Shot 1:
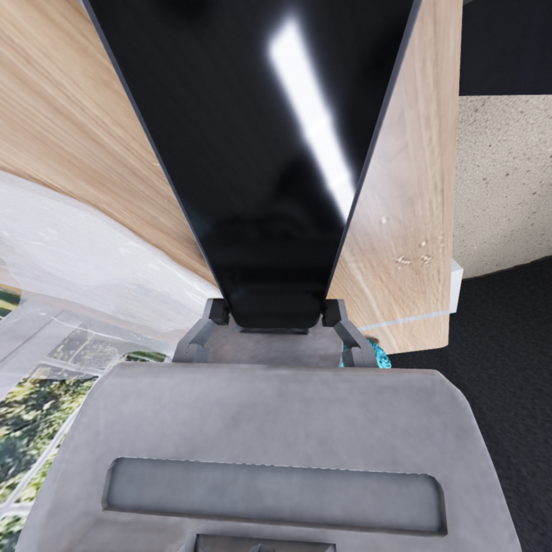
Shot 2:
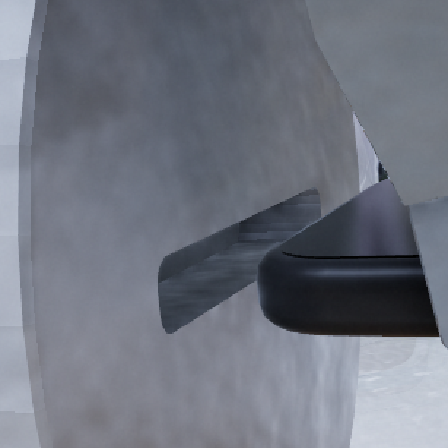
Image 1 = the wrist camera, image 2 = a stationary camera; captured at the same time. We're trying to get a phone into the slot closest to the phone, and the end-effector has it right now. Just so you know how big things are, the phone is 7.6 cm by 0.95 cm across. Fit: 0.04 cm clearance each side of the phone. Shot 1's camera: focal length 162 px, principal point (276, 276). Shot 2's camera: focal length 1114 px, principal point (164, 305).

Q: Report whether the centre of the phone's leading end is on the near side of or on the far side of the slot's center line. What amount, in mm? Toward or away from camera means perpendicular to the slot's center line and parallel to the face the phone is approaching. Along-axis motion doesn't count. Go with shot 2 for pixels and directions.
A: near side, 6.0 mm
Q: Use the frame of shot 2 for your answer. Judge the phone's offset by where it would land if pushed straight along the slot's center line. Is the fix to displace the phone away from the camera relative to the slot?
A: Yes
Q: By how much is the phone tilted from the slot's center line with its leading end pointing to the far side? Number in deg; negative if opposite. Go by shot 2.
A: 1
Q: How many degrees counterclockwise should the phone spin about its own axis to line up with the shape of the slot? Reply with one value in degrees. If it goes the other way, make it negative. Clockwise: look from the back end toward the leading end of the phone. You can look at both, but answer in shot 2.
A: -2
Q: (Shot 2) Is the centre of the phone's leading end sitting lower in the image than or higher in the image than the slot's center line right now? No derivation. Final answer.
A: higher
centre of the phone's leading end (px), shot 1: (276, 325)
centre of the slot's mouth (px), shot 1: (271, 328)
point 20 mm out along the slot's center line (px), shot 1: (270, 319)
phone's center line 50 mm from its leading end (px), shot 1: (274, 294)
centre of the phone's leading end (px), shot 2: (320, 240)
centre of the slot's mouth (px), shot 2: (255, 247)
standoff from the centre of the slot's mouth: 12.4 mm
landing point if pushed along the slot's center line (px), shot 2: (242, 243)
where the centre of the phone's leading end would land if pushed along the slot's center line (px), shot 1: (277, 330)
